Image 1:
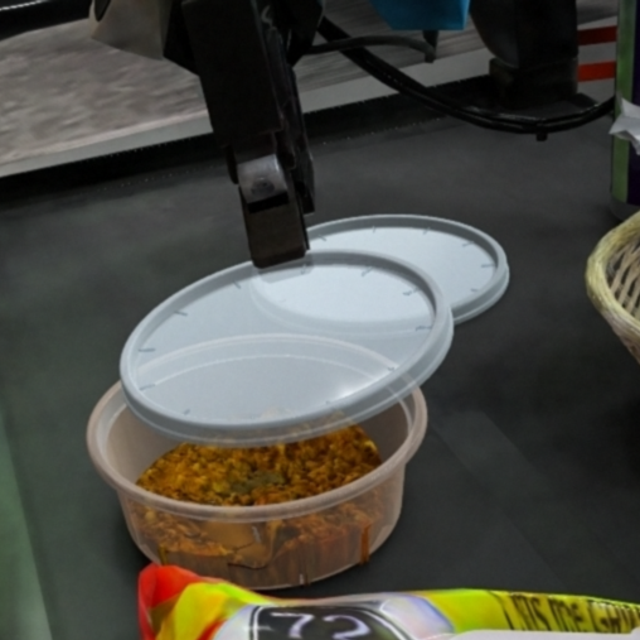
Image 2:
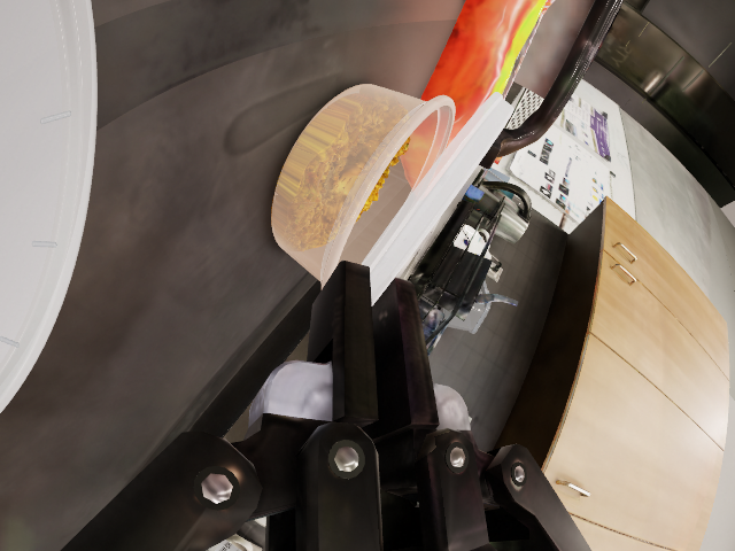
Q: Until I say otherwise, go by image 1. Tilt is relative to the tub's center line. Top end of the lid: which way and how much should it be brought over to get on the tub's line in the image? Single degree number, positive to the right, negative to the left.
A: 7°

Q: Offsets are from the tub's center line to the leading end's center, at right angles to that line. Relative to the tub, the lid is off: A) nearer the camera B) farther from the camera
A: B

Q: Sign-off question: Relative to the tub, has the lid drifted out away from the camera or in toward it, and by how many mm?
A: Out away from the camera, 24.2 mm

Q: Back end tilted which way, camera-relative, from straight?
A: Toward the camera.

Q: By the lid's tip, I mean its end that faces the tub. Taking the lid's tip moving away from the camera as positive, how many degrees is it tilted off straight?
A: 2°

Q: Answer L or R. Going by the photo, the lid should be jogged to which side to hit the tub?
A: L
